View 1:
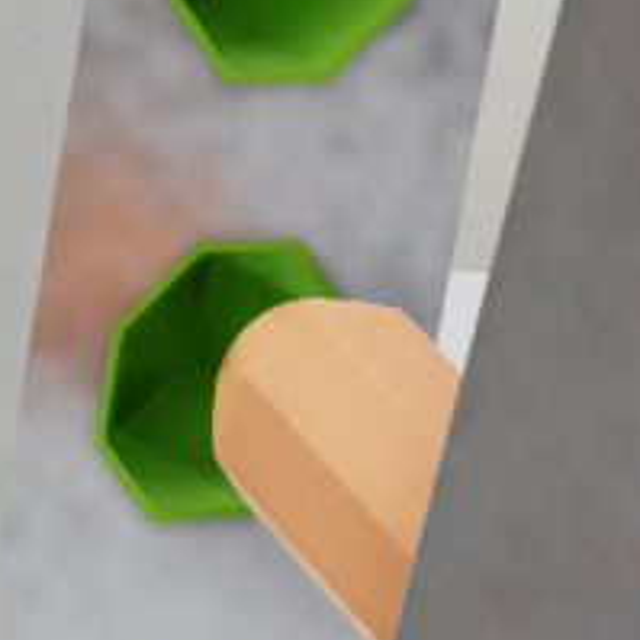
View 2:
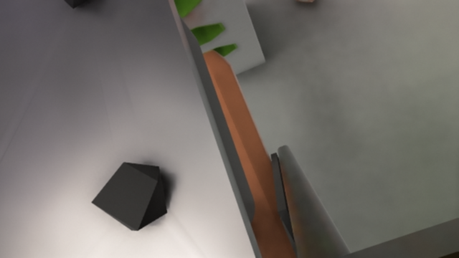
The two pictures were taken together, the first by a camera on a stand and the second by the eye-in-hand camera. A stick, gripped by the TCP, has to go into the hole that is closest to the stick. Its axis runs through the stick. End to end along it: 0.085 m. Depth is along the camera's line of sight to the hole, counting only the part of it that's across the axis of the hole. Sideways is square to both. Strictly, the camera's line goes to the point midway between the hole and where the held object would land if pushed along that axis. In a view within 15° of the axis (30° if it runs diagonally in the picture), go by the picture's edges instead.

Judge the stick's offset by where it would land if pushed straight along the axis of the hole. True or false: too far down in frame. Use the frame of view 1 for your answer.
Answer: False
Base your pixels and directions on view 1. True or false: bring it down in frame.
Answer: True
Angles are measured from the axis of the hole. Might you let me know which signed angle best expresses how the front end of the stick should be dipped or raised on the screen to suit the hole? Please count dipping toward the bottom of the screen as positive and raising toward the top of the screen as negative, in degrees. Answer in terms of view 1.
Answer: +13°
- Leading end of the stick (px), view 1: (281, 361)
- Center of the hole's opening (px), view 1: (225, 380)
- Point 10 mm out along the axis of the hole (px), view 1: (303, 425)
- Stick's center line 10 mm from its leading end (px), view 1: (351, 437)
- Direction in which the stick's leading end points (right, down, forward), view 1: [-0.51, -0.54, 0.67]
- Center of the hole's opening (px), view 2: (191, 40)
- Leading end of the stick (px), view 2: (196, 56)
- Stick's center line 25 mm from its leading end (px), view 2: (228, 129)
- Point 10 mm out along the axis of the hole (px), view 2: (203, 69)
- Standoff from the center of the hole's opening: 6.1 mm
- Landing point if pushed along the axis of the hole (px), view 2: (189, 37)
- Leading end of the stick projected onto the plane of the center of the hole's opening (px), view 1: (234, 334)
